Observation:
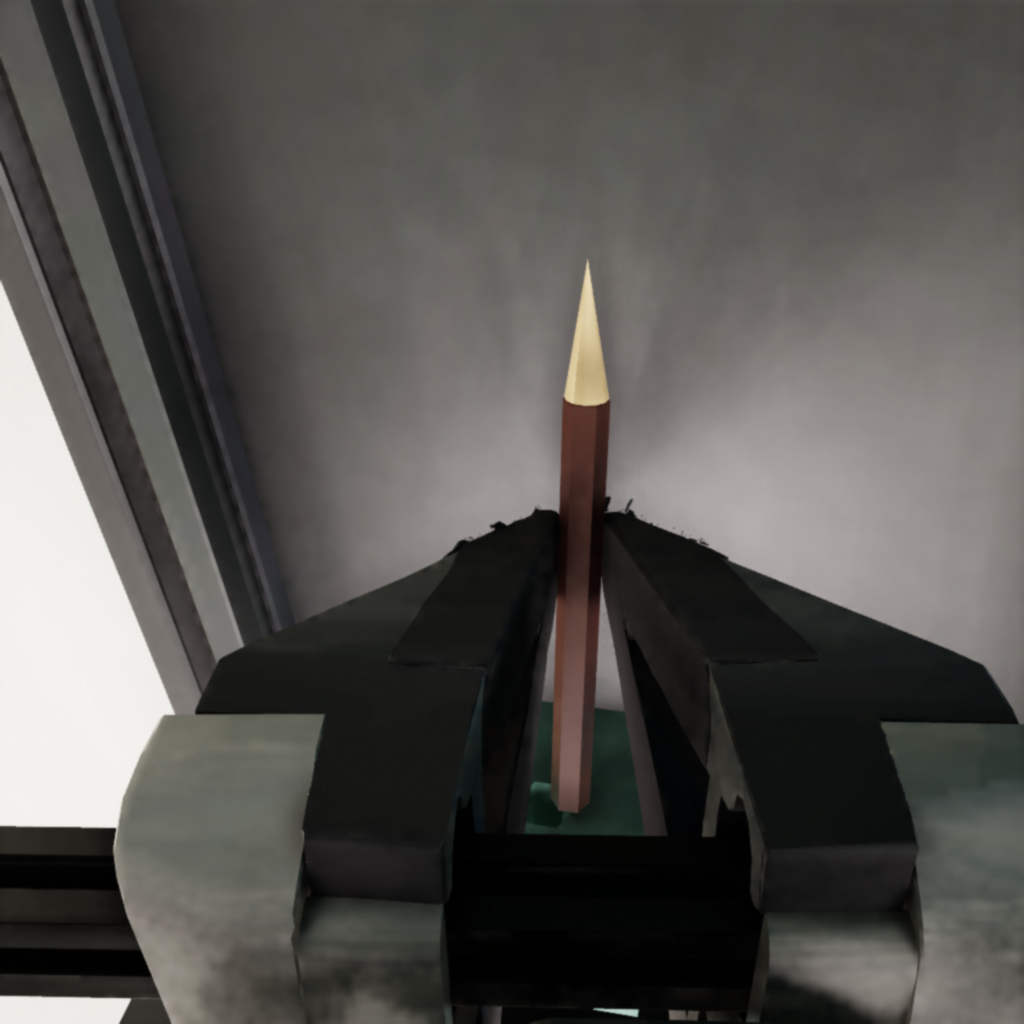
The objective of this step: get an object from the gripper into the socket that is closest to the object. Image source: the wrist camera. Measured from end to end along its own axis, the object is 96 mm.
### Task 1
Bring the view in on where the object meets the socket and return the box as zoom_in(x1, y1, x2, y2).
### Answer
zoom_in(470, 680, 680, 890)
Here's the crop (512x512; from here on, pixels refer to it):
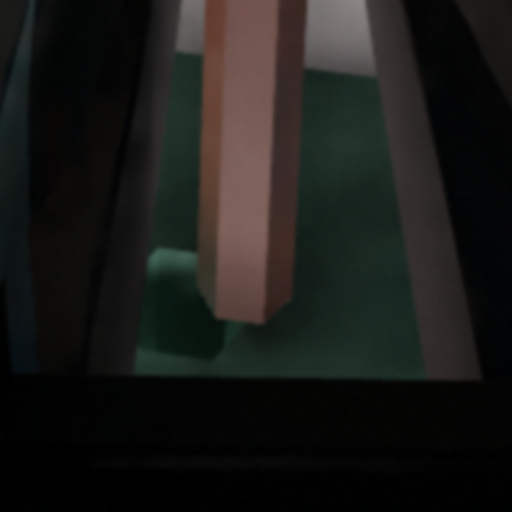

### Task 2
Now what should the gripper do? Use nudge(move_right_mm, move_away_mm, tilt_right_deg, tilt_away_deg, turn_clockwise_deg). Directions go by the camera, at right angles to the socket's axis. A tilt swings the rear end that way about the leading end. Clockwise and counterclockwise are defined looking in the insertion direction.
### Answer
nudge(-4.3, 0.1, 0, -8, 0)

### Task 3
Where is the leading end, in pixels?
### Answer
(243, 295)

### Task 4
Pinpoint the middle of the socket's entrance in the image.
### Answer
(184, 302)

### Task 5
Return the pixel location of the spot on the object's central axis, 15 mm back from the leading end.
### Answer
(251, 131)

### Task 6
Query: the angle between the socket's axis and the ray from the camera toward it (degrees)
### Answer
39°

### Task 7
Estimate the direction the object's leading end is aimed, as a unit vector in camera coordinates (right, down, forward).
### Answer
[-0.01, 0.89, 0.45]

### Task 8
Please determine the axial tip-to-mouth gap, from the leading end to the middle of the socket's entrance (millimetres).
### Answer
1.4 mm

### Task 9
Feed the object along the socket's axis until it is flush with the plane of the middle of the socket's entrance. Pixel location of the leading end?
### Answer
(243, 307)
